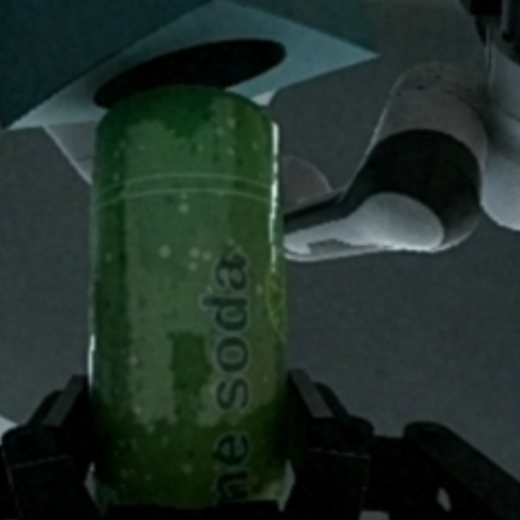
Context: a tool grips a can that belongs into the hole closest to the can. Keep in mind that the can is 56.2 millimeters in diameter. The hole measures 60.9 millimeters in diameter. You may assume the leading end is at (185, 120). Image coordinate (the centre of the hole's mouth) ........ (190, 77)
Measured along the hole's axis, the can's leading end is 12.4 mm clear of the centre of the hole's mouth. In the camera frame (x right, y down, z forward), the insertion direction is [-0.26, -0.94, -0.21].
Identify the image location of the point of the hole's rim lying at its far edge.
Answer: (195, 97)
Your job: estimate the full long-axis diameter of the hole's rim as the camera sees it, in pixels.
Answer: 201 px
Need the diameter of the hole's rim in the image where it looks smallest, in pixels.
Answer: 50 px
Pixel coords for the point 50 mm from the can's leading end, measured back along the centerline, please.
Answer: (187, 279)
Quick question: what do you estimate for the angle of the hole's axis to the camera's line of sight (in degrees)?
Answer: 75.4 deg
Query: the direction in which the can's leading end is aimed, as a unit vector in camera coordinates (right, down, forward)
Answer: [-0.01, -1.00, 0.05]
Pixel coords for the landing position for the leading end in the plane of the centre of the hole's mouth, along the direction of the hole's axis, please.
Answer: (175, 84)
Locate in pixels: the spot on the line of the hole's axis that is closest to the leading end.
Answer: (201, 114)
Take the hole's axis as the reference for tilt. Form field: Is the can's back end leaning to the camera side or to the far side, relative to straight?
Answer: The back end leans 17.0° to the camera side.
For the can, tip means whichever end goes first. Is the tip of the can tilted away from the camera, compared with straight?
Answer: Yes
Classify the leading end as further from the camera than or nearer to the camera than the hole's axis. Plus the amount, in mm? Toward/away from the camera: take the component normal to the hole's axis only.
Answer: Hard to tell from this view: somewhere between 2 mm nearer and 10 mm further. A closer look or another angle would help.
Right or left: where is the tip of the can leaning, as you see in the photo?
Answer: right
